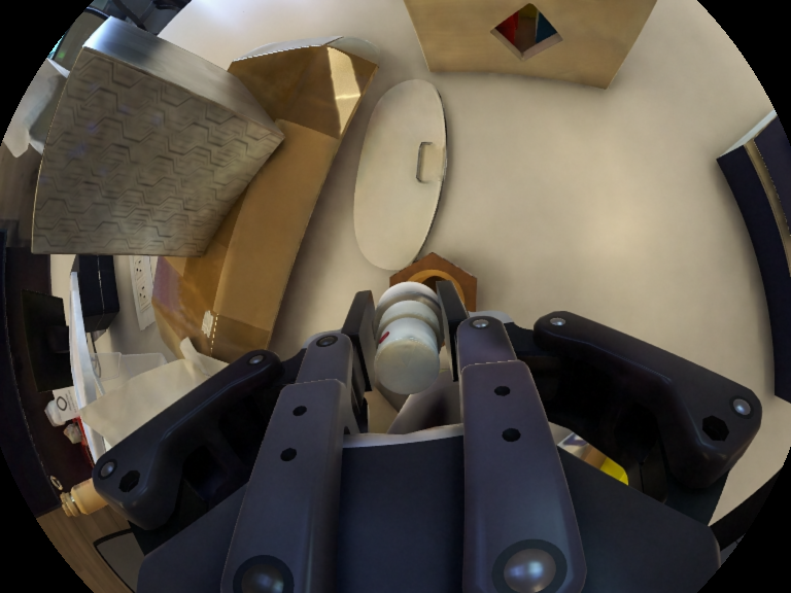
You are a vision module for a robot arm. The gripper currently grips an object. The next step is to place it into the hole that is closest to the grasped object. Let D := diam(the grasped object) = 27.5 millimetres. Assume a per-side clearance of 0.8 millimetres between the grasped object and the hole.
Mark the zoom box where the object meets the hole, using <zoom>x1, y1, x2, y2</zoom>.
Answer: <zoom>330, 230, 510, 410</zoom>
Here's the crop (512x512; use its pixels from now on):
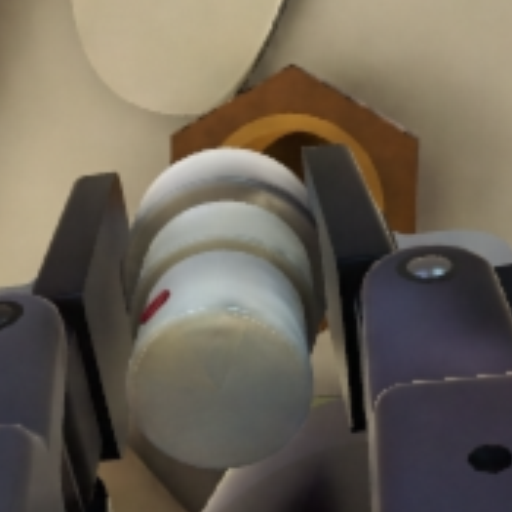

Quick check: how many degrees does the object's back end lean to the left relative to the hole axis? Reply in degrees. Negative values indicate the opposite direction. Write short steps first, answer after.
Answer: Leading end at [227, 240]
30 mm back along its center line: [227, 325]
If it were straight, that would be at [162, 276]
The difference has a component of 61.8 px to the right
At about 8.72 px/mm, that's 61.8 / 8.72 = 7.1 mm
Its back end leans asin(7.1 / 30) = 14° that way, so its leading end points to the left
Final answer: -14

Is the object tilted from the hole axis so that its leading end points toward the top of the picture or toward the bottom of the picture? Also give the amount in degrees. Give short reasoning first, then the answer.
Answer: Leading end at [227, 240]
30 mm back along its center line: [227, 325]
If it were straight, that would be at [162, 276]
The difference has a component of 47.8 px toward the bottom of the picture
At about 8.82 px/mm, that's 47.8 / 8.82 = 5.4 mm
Its back end leans asin(5.4 / 30) = 10° that way, so its leading end points toward the top of the picture
Final answer: 10° up

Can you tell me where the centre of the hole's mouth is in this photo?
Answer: [289, 209]

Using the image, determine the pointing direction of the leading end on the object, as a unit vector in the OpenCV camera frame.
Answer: [0.05, -0.26, 0.97]

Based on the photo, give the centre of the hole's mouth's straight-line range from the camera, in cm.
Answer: 15.3 cm

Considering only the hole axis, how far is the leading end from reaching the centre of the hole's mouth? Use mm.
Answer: Hard to tell from nearly end-on: probably 21 to 37 mm. A look from the side would help.
